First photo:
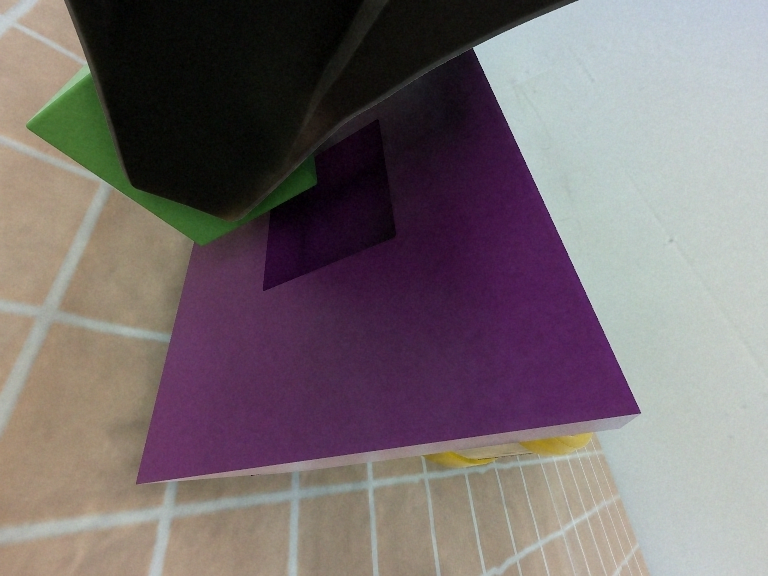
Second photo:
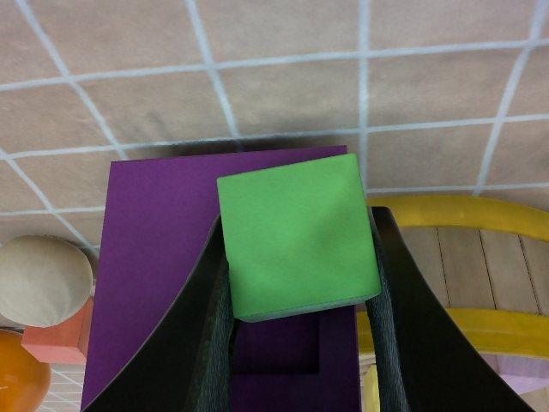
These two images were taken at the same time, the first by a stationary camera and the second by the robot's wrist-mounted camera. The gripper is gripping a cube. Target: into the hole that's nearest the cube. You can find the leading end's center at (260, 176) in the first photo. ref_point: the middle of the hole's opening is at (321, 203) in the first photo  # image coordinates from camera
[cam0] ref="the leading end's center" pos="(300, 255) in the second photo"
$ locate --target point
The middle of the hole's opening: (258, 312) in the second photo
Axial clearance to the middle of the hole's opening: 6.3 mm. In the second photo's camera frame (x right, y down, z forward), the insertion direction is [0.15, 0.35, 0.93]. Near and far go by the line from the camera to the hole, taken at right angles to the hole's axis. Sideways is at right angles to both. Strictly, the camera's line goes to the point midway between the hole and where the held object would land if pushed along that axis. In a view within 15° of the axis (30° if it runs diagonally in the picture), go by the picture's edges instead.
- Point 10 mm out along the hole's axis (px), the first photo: (291, 175)
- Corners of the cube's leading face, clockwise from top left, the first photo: (218, 170), (309, 112), (319, 184), (201, 251)
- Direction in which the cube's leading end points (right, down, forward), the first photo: [0.42, 0.49, 0.77]
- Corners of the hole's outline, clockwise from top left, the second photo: (201, 257), (318, 252), (322, 374), (195, 375)
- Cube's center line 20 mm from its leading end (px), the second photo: (299, 243)
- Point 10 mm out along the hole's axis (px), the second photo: (252, 306)
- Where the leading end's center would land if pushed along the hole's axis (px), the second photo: (302, 260)
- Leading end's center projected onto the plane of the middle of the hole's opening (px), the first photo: (278, 191)
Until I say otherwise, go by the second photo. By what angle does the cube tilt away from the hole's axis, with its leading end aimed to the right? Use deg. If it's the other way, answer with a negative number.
-5
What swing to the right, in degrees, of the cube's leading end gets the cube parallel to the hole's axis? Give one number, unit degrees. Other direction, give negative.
5
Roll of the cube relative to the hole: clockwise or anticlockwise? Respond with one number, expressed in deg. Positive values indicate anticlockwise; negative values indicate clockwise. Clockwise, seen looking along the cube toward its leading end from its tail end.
9
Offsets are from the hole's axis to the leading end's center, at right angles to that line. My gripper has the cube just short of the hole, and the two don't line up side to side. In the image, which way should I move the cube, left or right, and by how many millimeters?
Left, 13.5 mm
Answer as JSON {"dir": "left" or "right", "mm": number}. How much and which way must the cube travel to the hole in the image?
{"dir": "left", "mm": 13.5}
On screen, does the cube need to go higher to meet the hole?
No
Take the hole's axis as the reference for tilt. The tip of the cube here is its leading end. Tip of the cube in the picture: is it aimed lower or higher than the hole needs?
higher
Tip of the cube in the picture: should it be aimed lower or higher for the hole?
lower
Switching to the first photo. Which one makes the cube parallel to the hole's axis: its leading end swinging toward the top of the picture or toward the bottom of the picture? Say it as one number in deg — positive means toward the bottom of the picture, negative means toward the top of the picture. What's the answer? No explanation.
-8
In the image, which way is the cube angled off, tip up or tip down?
Tip down
